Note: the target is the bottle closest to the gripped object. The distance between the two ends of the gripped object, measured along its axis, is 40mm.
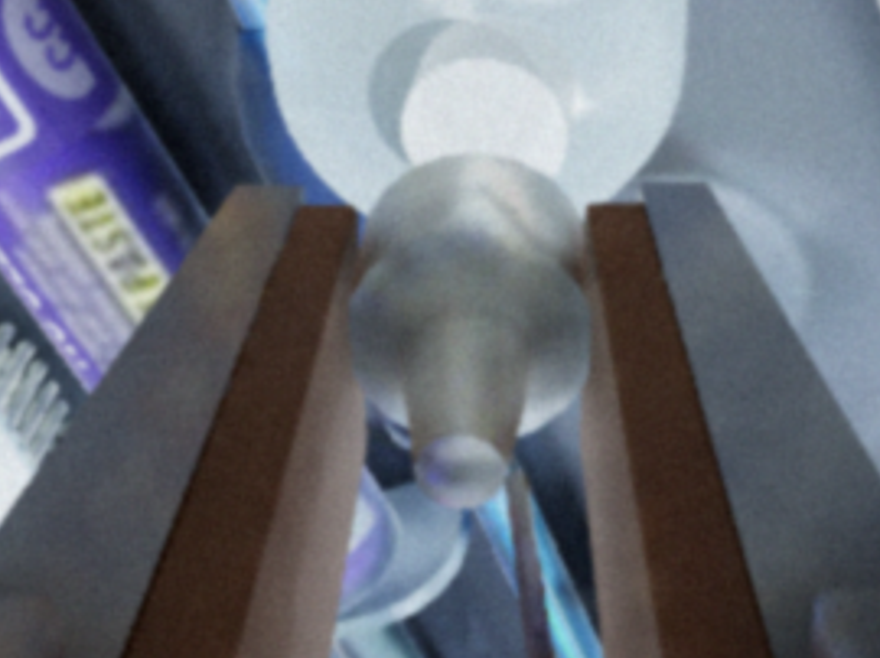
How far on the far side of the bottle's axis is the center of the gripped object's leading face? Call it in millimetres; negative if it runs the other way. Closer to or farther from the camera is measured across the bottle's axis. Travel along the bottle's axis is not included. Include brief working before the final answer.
Leading end at [475, 256], bottle at [483, 135]
Gap along the axis ≈ 5.2 mm
Pushed straight on, it lands at [485, 210]
Its miss has a component of 72.7 px further from the camera
Scale that way ≈ 14.91 px/mm
Offset = 72.7 / 14.91 = 4.9 mm
=> 4.9

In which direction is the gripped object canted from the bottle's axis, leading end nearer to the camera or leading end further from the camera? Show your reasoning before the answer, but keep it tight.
Leading end at [475, 256]
30 mm back along its center line: [449, 632]
If it were straight, that would be at [383, 657]
The difference has a component of 35.7 px nearer to the camera
At about 17.71 px/mm, that's 35.7 / 17.71 = 2.0 mm
Its rear end leans asin(2.0 / 30) = 4° that way, so its leading end points further from the camera
=> further

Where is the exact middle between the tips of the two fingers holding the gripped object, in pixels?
[472, 326]

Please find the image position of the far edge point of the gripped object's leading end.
[452, 351]

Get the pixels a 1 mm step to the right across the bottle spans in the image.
17.4

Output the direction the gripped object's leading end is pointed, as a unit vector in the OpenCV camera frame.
[0.02, -0.50, 0.87]

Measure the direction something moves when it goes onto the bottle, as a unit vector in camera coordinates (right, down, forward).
[0.11, -0.54, 0.84]
